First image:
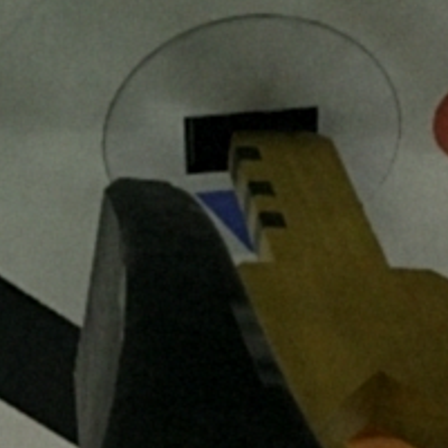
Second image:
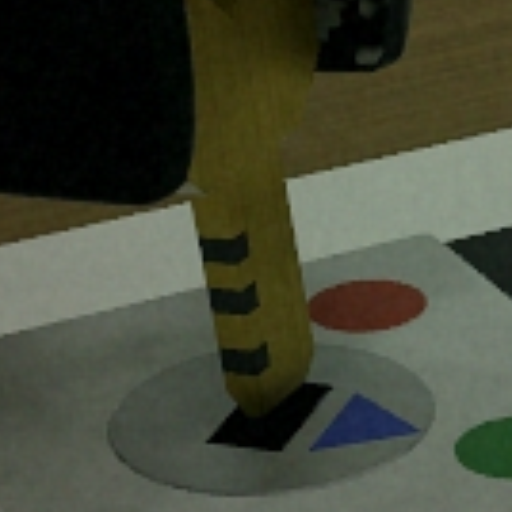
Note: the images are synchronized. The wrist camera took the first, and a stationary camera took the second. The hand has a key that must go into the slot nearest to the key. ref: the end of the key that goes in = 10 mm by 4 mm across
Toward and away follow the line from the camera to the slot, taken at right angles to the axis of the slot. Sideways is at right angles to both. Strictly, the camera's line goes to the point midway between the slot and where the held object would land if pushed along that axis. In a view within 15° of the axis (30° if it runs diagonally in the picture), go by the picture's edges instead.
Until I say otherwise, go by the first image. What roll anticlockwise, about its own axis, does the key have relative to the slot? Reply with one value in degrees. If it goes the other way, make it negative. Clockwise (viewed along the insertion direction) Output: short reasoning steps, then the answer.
Across its leading end, its midline runs from (228, 136) to (318, 140)
Matched to the slot, that would run from (228, 141) to (319, 134)
So it's rolled about 8° clockwise
=> -8

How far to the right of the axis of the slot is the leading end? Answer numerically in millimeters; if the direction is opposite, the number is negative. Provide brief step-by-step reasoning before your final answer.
Leading end at (273, 138), slot at (250, 140)
Gap along the axis ≈ 0.4 mm
Pushed straight in, it lands at (273, 136)
Its miss has a component of 22.6 px to the right
Scale that way ≈ 10.07 px/mm
Offset = 22.6 / 10.07 = 2.2 mm
=> 2.2

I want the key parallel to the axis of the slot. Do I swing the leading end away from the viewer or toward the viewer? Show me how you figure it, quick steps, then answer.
If it were straight, the key would be seen about 38° from end-on
It's seen about 33° from end-on
Its back end leans 38 - 33 = 5° toward the viewer, so its leading end points away from the viewer
=> toward
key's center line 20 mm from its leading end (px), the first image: (320, 258)
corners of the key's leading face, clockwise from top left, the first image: (230, 123), (320, 127), (317, 152), (227, 149)
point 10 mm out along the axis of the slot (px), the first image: (271, 204)
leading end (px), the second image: (276, 398)
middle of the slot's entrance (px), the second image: (271, 414)
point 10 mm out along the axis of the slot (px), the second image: (262, 316)
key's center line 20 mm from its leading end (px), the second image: (240, 200)
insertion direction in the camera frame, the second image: [0.06, 0.91, 0.41]
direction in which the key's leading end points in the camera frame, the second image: [0.15, 0.91, 0.38]
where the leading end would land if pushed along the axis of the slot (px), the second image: (276, 402)

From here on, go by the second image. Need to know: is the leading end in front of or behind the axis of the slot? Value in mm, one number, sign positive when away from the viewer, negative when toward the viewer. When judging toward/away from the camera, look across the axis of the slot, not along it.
2.2

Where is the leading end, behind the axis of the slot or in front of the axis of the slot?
behind
